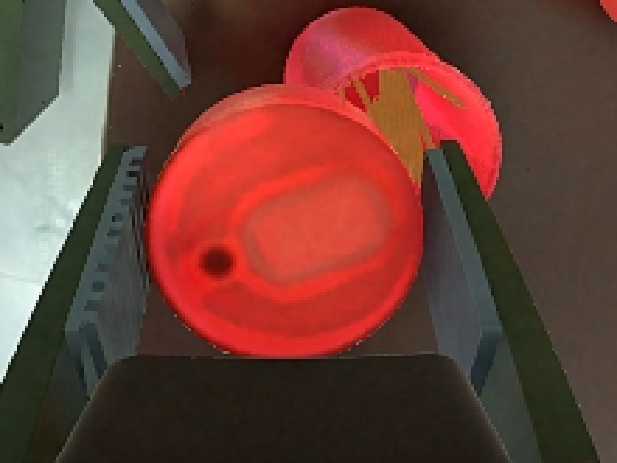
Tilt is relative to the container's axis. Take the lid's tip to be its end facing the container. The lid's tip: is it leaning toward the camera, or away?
away
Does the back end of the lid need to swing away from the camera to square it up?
Yes
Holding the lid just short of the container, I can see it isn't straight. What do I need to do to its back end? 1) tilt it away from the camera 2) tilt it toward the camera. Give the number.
1
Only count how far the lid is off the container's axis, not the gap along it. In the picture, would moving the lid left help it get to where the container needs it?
No
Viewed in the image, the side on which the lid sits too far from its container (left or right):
Left
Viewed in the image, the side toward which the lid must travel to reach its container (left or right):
Right
